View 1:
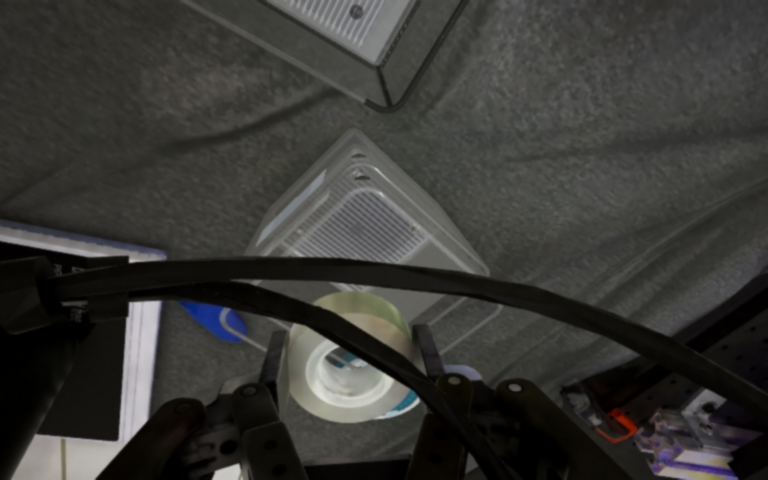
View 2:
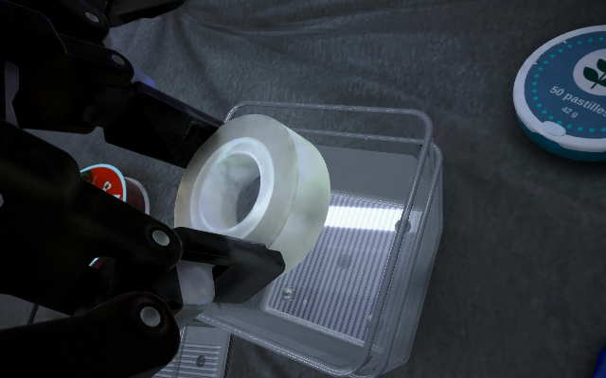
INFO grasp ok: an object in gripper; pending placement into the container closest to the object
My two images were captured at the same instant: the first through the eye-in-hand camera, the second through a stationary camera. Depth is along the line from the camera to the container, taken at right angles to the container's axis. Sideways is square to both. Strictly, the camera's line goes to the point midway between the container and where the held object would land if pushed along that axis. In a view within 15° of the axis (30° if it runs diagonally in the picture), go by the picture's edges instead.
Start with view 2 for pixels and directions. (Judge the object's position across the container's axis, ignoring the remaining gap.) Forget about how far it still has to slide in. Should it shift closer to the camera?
No
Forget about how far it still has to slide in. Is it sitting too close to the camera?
Yes
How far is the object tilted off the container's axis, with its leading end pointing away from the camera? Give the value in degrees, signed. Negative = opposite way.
-4
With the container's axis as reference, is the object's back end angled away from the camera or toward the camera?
Away
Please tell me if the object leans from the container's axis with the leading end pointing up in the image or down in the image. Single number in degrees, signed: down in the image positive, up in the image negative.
-11
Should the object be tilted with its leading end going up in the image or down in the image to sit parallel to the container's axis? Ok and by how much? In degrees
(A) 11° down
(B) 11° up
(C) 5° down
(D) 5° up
A
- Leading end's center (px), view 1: (350, 345)
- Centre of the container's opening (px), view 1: (365, 313)
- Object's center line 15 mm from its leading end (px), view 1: (351, 366)
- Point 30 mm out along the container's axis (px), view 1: (370, 362)
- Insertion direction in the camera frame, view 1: [-0.10, -0.56, 0.82]
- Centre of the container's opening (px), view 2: (281, 209)
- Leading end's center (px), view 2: (266, 205)
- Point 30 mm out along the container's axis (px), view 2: (240, 176)
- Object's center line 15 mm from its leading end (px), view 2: (237, 193)
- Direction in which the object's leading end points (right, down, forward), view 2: [0.58, 0.29, 0.76]
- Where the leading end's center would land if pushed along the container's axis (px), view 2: (289, 223)
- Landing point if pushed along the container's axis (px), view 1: (348, 316)
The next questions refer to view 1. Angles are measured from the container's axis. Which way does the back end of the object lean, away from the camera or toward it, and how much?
Toward the camera, 12 degrees.
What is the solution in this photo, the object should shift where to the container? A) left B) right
B
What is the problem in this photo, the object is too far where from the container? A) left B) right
A
